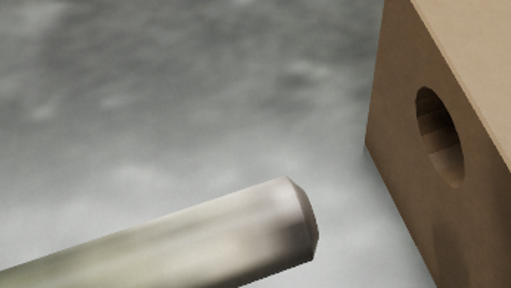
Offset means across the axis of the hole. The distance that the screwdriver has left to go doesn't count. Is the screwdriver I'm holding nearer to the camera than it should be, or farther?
It's farther than it should be.

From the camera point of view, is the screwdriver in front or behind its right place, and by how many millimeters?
Behind, 9.0 mm

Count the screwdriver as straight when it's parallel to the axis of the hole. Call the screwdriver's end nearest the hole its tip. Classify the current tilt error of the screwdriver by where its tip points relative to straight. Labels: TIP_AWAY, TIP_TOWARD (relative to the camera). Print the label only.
TIP_TOWARD

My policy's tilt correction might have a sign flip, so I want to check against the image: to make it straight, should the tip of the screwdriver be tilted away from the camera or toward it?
The tip should be tilted away from the camera.

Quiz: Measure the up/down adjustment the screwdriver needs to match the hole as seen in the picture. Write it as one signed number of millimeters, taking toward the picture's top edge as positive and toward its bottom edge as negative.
+4.3 mm
